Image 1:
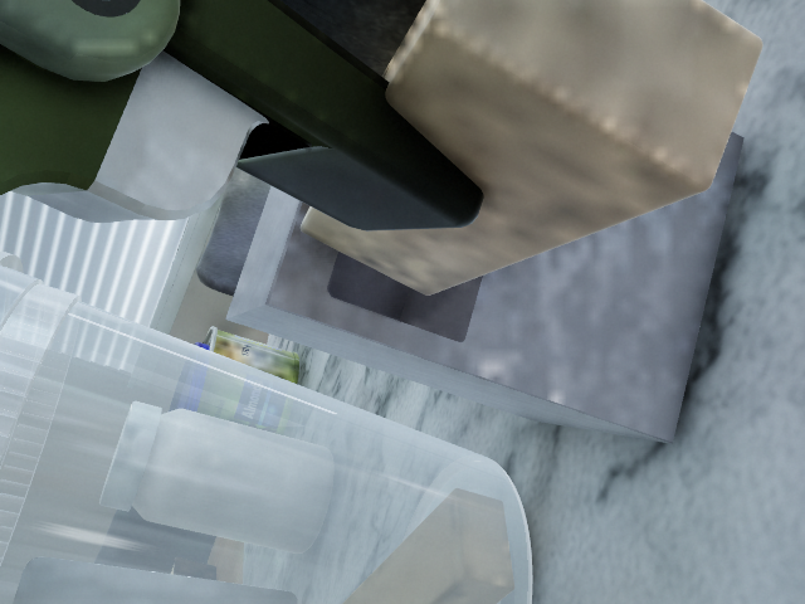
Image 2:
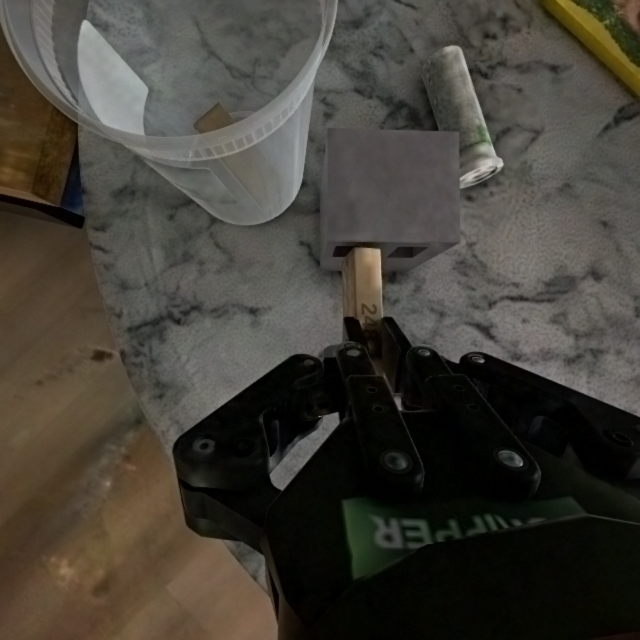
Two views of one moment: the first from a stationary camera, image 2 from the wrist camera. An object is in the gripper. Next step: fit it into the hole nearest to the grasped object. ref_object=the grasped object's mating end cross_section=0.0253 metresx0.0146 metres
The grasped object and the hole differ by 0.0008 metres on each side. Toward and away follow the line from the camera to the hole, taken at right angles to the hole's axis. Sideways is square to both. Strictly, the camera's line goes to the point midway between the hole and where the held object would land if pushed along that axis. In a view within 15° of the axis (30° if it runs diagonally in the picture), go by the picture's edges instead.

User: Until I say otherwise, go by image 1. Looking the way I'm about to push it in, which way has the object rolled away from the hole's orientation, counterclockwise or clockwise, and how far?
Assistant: Clockwise, 8°.
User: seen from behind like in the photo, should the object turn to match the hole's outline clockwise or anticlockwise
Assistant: anticlockwise
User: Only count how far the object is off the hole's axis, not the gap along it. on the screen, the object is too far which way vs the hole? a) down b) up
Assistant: b
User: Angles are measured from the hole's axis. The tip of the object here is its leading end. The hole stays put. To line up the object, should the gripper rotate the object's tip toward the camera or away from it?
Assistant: Rotate the tip 4° toward the camera.
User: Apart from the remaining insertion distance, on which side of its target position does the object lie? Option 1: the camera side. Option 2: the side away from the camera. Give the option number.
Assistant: 1
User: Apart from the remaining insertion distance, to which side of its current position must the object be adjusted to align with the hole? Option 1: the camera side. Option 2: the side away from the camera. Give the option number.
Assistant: 2
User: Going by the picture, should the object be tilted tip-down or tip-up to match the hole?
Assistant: tip-up
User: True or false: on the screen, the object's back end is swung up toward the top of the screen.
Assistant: True
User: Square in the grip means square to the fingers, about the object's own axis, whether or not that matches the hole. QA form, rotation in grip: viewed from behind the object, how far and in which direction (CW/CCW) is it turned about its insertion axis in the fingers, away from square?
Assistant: 7° CW
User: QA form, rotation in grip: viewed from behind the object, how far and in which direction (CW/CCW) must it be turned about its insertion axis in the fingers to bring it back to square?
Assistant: 7° CCW
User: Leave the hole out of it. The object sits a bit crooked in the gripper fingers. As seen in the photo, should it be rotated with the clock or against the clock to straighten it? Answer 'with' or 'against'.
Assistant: against
